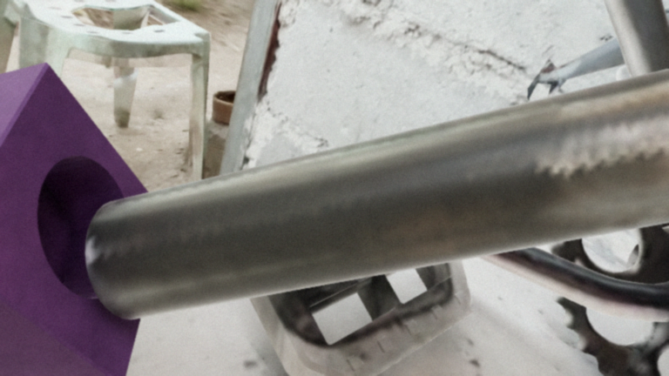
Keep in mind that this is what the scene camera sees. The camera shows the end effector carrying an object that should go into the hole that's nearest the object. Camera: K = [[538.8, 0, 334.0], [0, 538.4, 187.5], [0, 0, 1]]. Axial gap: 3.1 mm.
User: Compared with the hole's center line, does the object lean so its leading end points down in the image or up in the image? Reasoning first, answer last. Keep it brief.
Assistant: Leading end at (125, 259)
50 mm back along its center line: (331, 216)
If it were straight, that would be at (334, 223)
The difference has a component of 7.7 px up in the image
At about 4.71 px/mm, that's 7.7 / 4.71 = 1.6 mm
Its back end leans asin(1.6 / 50) = 2° that way, so its leading end points down in the image
Answer: Down
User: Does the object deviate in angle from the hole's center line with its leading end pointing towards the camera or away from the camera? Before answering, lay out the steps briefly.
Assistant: Leading end at (125, 259)
50 mm back along its center line: (331, 216)
If it were straight, that would be at (334, 223)
The difference has a component of 1.7 px towards the camera
At about 0.94 px/mm, that's 1.7 / 0.94 = 1.8 mm
Its back end leans asin(1.8 / 50) = 2° that way, so its leading end points away from the camera
Answer: Away
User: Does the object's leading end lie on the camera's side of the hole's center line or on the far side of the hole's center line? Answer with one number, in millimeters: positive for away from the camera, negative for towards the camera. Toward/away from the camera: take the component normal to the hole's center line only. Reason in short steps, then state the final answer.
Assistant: Leading end at (125, 259), hole at (90, 226)
Gap along the axis ≈ 3.1 mm
Pushed straight in, it lands at (113, 261)
Its miss has a component of 16.4 px away from the camera
Scale that way ≈ 2.73 px/mm
Offset = 16.4 / 2.73 = 6.0 mm
Answer: 6.0
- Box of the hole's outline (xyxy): [37, 155, 132, 298]
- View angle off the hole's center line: 55°
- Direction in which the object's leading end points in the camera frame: [-0.95, 0.21, 0.22]
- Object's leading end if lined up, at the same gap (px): (103, 223)
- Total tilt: 3°
